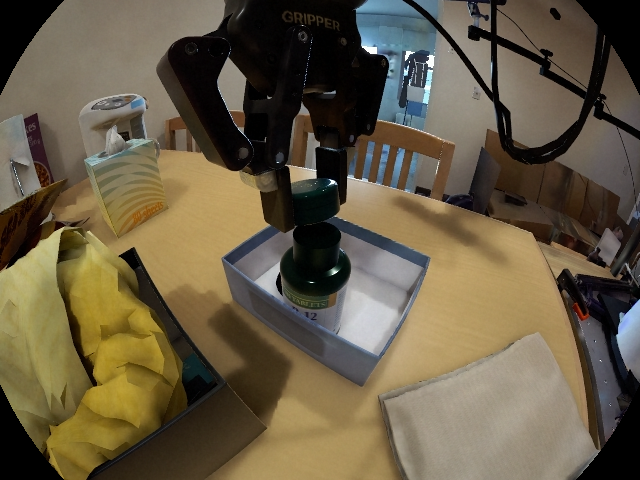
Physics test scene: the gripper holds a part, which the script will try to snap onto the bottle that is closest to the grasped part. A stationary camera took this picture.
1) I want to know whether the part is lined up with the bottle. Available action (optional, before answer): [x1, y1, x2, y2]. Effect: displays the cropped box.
[250, 160, 370, 280]
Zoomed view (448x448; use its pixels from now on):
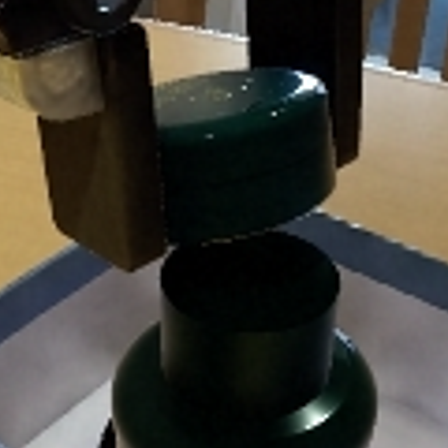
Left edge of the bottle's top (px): (159, 272)
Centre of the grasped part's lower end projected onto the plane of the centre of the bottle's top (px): (219, 256)
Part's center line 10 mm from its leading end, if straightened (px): (222, 145)
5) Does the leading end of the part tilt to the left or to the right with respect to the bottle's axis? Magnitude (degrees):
11° right
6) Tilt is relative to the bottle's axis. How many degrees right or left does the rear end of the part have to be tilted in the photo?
11° right.
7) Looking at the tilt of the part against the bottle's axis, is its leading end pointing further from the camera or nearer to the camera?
Nearer
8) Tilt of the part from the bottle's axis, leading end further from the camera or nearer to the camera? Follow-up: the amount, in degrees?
10° nearer
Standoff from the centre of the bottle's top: 11.9 mm
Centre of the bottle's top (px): (250, 275)
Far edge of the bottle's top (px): (251, 227)
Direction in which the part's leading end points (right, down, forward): [0.15, 0.88, 0.44]
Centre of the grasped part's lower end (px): (221, 198)
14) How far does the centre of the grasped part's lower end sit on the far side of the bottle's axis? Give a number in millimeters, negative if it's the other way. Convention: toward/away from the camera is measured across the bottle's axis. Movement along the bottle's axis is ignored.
5.6
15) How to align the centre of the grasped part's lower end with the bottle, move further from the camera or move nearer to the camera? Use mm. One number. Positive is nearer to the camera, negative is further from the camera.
5.6
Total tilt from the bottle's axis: 15°
